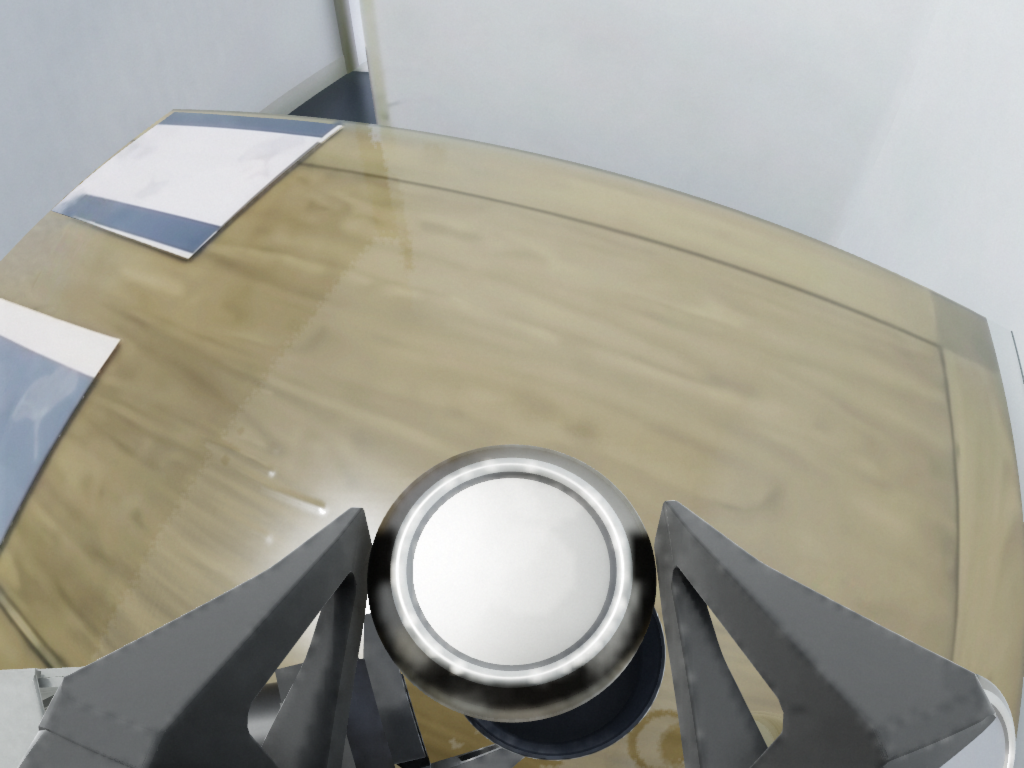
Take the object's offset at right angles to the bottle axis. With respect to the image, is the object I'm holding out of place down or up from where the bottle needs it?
up
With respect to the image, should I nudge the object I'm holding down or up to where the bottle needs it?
down
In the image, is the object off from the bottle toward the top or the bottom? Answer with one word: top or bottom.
top
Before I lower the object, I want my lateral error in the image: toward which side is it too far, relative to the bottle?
The left.
